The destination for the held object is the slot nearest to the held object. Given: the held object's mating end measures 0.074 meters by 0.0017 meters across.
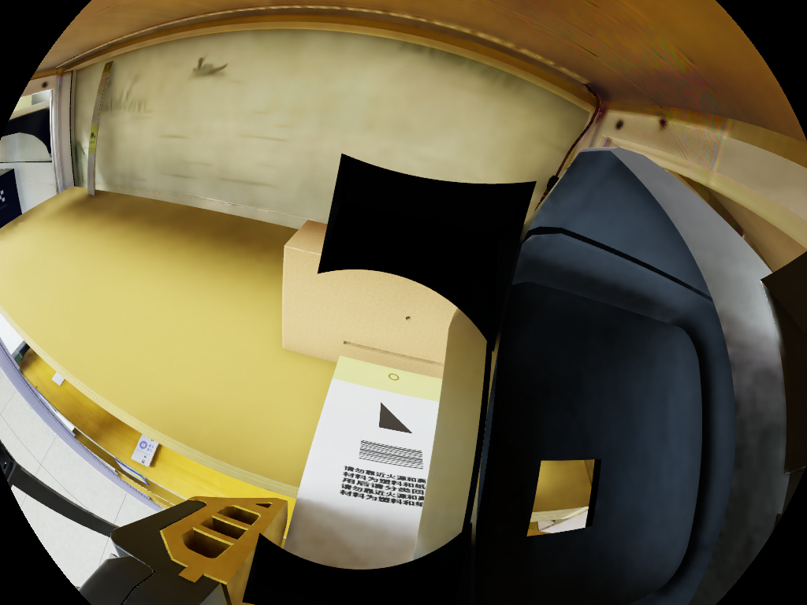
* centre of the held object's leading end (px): (393, 369)
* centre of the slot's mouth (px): (395, 354)
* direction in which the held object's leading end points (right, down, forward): [-0.01, -0.39, 0.92]
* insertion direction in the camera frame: [0.05, -0.58, 0.81]
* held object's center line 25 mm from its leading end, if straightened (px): (390, 399)
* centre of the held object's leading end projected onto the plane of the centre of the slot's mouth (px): (395, 352)
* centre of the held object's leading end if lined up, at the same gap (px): (393, 371)
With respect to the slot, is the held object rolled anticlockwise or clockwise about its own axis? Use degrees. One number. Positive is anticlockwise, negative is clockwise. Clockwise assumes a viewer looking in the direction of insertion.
-1
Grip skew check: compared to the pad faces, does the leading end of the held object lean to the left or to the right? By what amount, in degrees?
1° left
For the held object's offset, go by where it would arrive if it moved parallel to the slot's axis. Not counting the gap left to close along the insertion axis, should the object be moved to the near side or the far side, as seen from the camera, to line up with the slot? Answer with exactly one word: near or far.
far
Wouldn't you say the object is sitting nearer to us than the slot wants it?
Yes
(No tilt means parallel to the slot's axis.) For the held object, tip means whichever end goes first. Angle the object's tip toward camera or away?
toward
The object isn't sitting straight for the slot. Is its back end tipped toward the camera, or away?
Toward
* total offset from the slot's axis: 2.6 mm
